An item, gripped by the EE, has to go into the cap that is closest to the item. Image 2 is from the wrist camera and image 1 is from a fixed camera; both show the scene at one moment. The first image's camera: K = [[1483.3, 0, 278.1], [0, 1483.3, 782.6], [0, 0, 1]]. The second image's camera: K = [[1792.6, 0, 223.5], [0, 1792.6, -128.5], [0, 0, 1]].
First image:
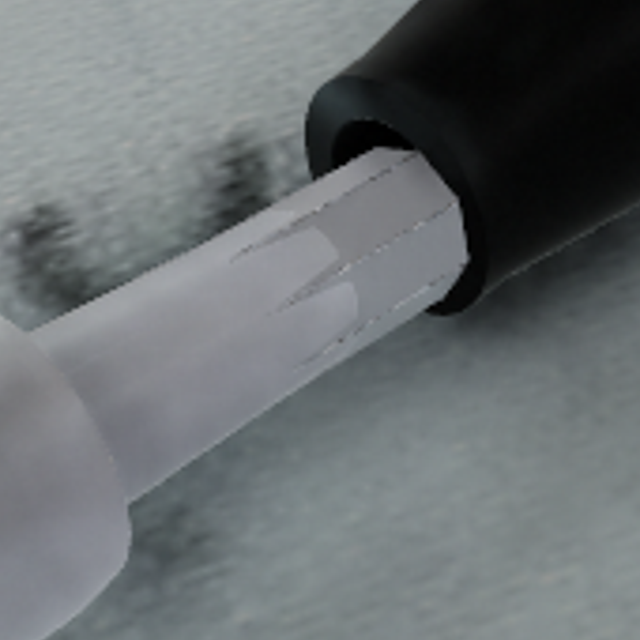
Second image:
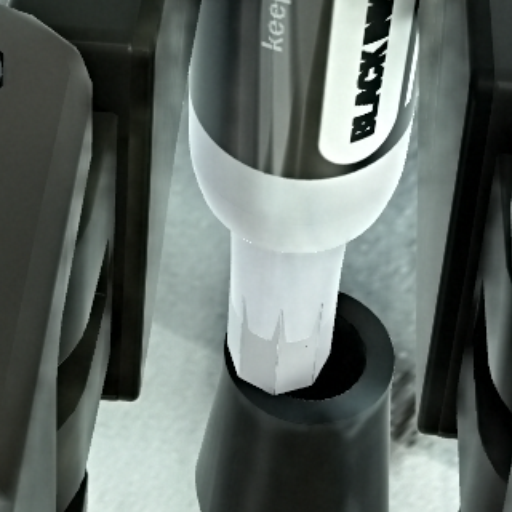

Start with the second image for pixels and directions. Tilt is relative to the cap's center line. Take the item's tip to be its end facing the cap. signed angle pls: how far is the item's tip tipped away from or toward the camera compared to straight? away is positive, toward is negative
+9.1°
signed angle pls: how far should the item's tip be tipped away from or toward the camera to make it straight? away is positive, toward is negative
-9.1°
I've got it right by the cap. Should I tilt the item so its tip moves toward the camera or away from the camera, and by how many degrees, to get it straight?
Tip toward the camera, 9.1°
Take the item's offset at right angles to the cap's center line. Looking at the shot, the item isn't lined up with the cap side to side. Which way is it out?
Left
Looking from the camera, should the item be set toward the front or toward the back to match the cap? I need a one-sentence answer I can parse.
It should be set toward the back.
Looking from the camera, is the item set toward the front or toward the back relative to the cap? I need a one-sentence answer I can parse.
It is set toward the front.
